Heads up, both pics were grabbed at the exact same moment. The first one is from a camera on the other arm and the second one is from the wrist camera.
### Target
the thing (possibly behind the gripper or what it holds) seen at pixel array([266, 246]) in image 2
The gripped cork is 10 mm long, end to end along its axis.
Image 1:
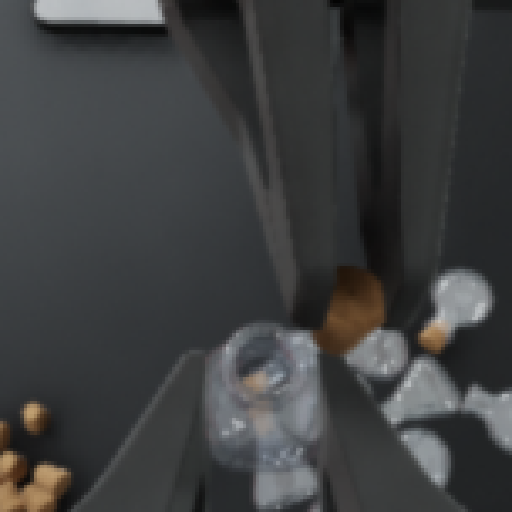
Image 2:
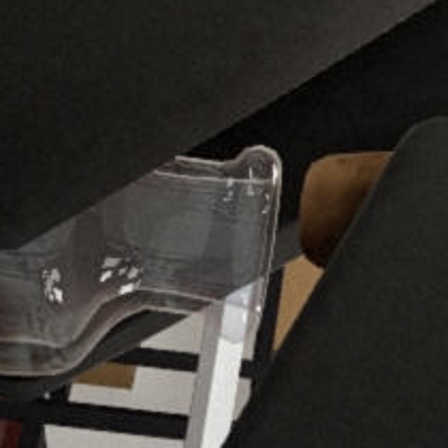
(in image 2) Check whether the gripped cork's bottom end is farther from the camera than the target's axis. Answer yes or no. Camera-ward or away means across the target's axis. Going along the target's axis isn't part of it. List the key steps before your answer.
Image 2: leading end at (305, 208), target at (266, 246)
Image 1: leading end at (332, 337), target at (264, 360)
Let g be the gap along the axis, d the offset away from image 2's camera, and s the offset downward in image 2
s ≈ -2.2 mm
In image 2 it looks 1.7 mm out along the axis: 1.0 g + 0.04 d = 1.7
In image 1 it looks 7.8 mm across the axis (right is positive): -0.86 d - 0.52 s = 7.8
Solving: g = 2.0 mm, d = -7.7 mm
Final answer: No
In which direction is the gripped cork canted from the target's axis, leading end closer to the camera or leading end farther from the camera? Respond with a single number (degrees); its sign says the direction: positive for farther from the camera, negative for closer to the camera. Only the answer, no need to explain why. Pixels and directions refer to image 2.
14
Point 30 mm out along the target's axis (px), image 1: (266, 234)
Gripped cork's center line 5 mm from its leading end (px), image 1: (344, 315)
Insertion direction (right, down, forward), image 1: [-0.01, 0.58, 0.81]
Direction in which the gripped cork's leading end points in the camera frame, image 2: [-0.97, -0.06, 0.22]
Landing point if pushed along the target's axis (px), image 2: (266, 203)
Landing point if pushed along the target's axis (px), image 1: (330, 344)
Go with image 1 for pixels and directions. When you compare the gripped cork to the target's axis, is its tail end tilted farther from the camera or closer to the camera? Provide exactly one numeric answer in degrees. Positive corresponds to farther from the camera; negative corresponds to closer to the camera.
9
